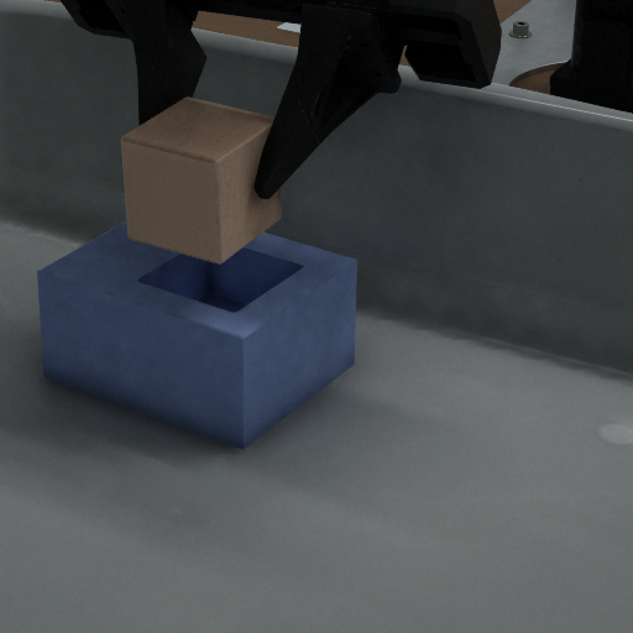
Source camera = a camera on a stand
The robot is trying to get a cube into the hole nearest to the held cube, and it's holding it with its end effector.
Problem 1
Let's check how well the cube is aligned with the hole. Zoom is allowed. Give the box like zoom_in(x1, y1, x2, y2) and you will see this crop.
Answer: zoom_in(10, 60, 370, 420)
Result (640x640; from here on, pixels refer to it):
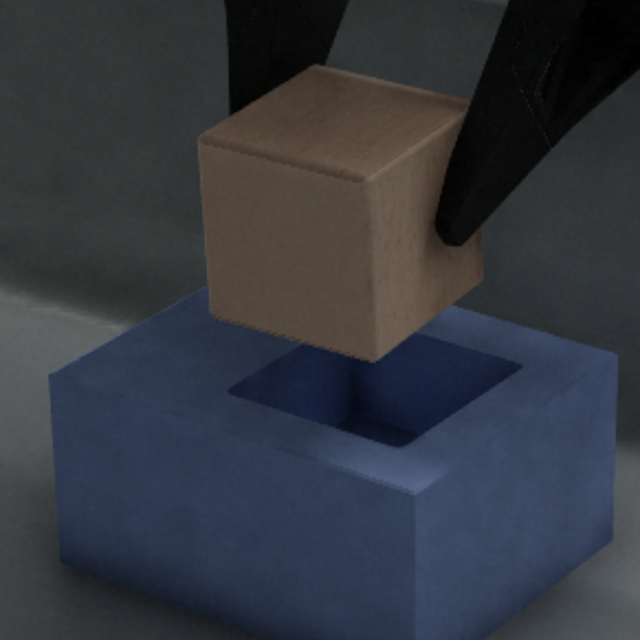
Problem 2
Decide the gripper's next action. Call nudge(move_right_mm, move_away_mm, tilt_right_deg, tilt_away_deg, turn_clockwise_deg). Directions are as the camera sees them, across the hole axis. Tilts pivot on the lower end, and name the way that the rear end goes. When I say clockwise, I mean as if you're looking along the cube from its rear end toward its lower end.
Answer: nudge(6.1, 11.8, 2, 2, 2)
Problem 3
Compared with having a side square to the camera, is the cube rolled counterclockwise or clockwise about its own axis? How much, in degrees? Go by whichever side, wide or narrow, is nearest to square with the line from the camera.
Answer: clockwise, 35°
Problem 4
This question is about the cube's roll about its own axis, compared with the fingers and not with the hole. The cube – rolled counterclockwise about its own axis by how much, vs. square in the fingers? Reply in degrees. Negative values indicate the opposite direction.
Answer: -10
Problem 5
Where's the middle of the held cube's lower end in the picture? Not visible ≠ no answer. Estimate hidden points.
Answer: (348, 300)
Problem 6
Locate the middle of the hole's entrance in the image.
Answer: (375, 378)
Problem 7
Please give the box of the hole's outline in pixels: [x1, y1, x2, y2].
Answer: [222, 313, 525, 449]
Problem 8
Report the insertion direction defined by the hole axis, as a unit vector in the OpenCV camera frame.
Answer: [-0.02, 0.88, 0.47]
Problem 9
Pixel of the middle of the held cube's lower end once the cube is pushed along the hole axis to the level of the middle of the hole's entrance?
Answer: (349, 401)
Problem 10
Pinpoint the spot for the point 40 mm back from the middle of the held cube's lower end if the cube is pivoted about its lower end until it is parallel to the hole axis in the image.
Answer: (346, 136)
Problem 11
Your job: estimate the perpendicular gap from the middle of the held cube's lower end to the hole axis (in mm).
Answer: 13 mm
